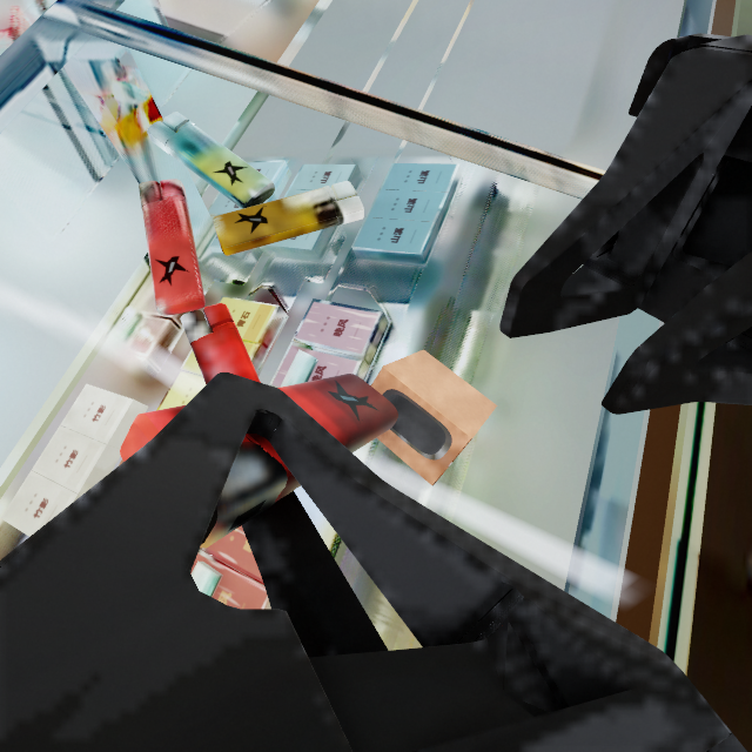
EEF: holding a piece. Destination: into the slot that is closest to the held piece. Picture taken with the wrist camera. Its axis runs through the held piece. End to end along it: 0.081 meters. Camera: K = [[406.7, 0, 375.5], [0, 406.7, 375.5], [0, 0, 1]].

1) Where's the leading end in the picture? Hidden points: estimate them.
[369, 400]

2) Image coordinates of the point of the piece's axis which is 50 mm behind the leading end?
[281, 435]

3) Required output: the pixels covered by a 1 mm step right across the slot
2.6

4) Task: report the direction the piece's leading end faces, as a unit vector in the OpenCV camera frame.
[0.37, -0.09, 0.93]

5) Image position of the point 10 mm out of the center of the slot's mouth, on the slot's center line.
[401, 433]

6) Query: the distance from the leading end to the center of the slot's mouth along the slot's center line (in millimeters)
14.8 mm

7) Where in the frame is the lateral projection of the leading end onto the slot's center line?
[395, 437]

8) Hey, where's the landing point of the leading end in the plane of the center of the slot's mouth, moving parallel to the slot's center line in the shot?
[388, 390]

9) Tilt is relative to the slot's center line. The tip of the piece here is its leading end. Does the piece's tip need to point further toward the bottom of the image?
No

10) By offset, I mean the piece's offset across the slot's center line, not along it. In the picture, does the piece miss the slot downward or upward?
It misses upward in the picture.

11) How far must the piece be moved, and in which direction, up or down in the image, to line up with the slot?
11.3 mm down

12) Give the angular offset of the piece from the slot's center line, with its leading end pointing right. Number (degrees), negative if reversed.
-5.4

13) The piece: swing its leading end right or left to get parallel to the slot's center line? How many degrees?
Right, 5.4 deg

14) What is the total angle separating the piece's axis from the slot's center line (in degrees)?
8.6 deg
